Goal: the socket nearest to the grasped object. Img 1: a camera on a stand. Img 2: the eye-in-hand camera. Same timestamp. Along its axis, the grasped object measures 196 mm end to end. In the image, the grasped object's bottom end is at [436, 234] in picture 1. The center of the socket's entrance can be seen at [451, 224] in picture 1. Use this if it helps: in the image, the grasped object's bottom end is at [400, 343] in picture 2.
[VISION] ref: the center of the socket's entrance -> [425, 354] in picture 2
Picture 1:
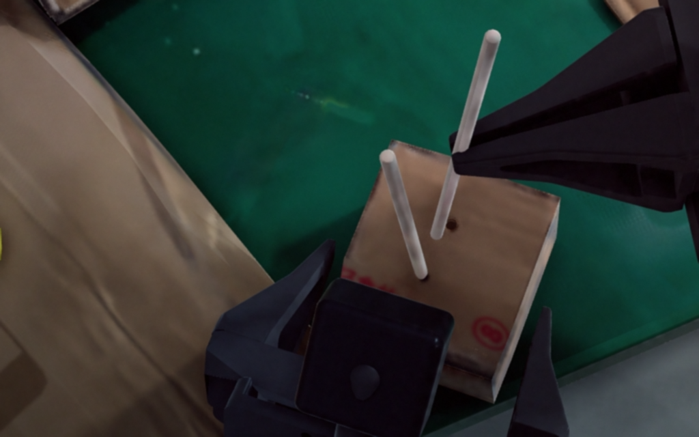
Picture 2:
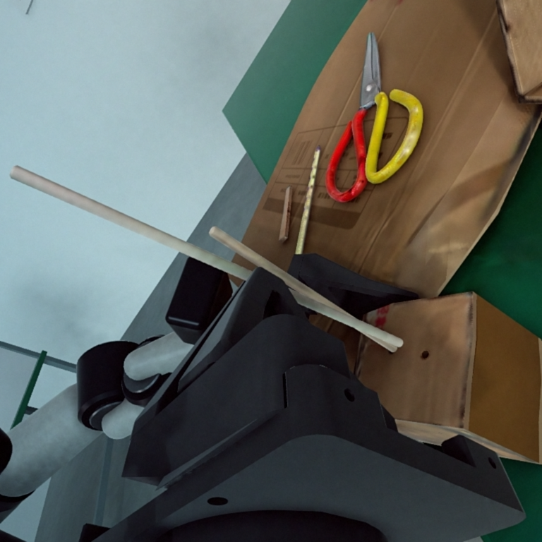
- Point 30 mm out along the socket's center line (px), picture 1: [451, 203]
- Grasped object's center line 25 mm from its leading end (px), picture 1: [441, 216]
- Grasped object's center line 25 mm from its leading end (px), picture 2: [371, 330]
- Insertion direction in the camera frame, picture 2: [0.78, 0.42, 0.46]
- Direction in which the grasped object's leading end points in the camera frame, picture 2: [0.77, 0.36, 0.52]
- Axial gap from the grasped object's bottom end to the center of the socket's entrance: 11.2 mm
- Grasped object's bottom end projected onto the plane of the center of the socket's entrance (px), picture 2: [412, 349]
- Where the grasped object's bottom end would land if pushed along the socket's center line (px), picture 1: [436, 241]
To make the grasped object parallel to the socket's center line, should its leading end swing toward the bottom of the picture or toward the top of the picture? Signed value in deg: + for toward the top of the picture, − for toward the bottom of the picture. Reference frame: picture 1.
1
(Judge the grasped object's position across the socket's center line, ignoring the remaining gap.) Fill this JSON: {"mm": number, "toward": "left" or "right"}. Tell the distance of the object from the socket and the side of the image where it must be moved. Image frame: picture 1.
{"mm": 5.8, "toward": "right"}
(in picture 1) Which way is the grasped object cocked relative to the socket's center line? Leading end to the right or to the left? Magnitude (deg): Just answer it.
5° left
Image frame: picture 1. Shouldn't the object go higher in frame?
Yes
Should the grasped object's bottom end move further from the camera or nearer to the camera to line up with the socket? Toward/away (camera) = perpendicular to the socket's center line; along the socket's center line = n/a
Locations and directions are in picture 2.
Nearer
